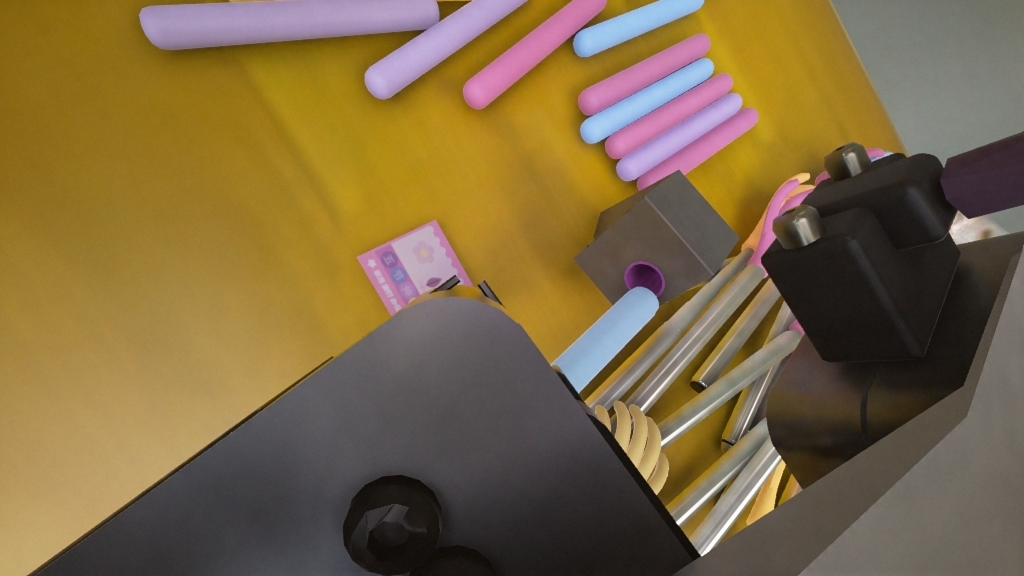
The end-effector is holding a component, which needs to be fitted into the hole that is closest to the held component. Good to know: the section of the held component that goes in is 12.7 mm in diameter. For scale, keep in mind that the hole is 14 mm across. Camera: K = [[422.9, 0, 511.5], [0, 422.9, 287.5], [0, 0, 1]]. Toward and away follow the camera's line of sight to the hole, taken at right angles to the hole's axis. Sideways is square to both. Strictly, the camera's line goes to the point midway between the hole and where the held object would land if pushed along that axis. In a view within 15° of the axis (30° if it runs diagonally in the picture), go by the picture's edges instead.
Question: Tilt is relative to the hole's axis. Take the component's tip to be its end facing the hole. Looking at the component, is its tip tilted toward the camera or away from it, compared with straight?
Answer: toward
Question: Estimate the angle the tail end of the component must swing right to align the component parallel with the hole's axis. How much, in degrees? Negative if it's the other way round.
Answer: 3
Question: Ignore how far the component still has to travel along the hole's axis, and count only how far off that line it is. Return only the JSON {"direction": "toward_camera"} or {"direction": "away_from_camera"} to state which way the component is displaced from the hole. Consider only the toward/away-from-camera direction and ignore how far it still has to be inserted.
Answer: {"direction": "away_from_camera"}
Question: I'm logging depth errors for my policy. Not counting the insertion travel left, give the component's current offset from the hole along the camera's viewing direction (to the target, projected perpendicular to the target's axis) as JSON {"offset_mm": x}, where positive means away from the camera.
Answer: {"offset_mm": 1.7}
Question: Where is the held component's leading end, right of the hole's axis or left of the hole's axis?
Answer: right
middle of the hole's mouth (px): [644, 280]
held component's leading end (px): [646, 298]
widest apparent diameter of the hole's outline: 38 px
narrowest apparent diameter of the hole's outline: 30 px
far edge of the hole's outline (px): [634, 292]
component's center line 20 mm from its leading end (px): [613, 330]
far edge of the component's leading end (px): [640, 305]
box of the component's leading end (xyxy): [632, 285, 660, 310]
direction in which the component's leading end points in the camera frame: [0.72, -0.57, 0.40]
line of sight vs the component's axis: 54°
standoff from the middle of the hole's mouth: 5.1 mm
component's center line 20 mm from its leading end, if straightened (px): [623, 325]
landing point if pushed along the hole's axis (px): [651, 291]
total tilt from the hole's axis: 18°
